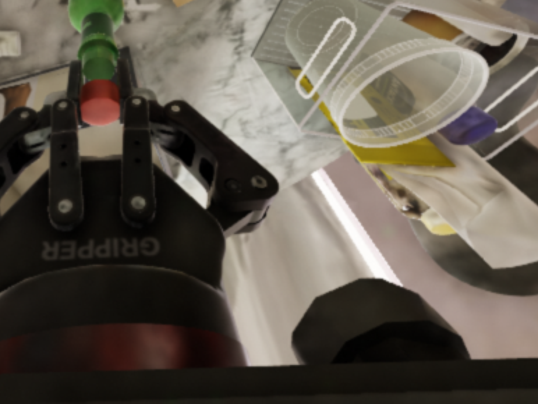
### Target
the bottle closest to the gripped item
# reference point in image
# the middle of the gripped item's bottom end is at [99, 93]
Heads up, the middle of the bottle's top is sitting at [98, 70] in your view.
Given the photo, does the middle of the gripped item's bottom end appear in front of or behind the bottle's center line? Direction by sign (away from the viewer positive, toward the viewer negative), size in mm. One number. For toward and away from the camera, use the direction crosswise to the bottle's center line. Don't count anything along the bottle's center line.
0.6

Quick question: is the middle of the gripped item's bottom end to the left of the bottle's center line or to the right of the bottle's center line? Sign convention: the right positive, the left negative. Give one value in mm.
0.3

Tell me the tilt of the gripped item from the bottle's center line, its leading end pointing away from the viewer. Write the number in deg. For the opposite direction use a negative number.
-3

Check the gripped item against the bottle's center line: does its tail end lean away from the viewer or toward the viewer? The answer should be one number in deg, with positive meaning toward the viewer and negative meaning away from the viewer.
-3

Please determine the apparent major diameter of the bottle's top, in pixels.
32

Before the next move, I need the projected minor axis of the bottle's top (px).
26

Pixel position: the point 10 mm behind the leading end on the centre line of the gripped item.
[100, 106]

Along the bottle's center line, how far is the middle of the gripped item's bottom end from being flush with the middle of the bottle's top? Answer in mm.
21.8 mm

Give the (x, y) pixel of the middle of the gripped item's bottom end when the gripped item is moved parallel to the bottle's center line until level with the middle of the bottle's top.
[99, 71]

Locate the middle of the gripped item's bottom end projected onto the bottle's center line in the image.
[99, 93]

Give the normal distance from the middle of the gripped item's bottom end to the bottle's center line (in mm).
0.7
